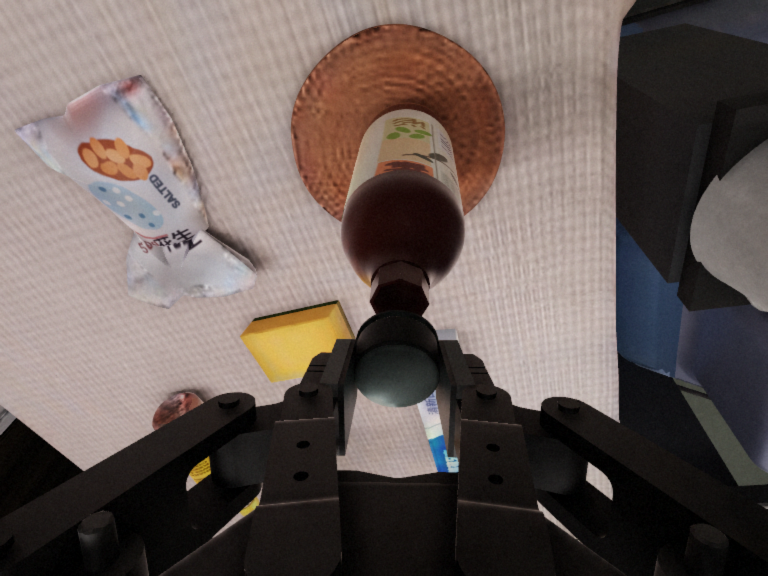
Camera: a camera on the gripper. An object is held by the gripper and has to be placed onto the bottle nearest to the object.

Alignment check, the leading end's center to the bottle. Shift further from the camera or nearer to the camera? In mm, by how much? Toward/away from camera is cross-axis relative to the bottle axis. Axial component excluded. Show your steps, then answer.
Leading end at (397, 343), bottle at (399, 302)
Gap along the axis ≈ 23.5 mm
Pushed straight on, it lands at (398, 303)
Its miss has a component of 0.4 px further from the camera
Scale that way ≈ 1.96 px/mm
Offset = 0.4 / 1.96 = 0.2 mm
Answer: 0.2 mm nearer
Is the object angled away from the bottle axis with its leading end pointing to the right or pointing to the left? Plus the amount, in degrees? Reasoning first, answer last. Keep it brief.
Leading end at (397, 343)
10 mm back along its center line: (396, 362)
If it were straight, that would be at (396, 364)
The difference has a component of 0.6 px to the right
At about 2.94 px/mm, that's 0.6 / 2.94 = 0.2 mm
Its rear end leans asin(0.2 / 10) = 1° that way, so its leading end points to the left
Answer: 1° left
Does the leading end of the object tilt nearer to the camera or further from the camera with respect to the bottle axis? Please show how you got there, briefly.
If it were straight, the object would be seen about 43° from end-on
It's seen about 39° from end-on
Its rear end leans 43 - 39 = 4° nearer to the camera, so its leading end points further from the camera
Answer: further
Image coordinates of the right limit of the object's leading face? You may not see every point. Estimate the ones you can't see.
(438, 345)
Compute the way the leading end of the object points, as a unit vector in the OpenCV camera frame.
[0.03, -0.53, 0.85]
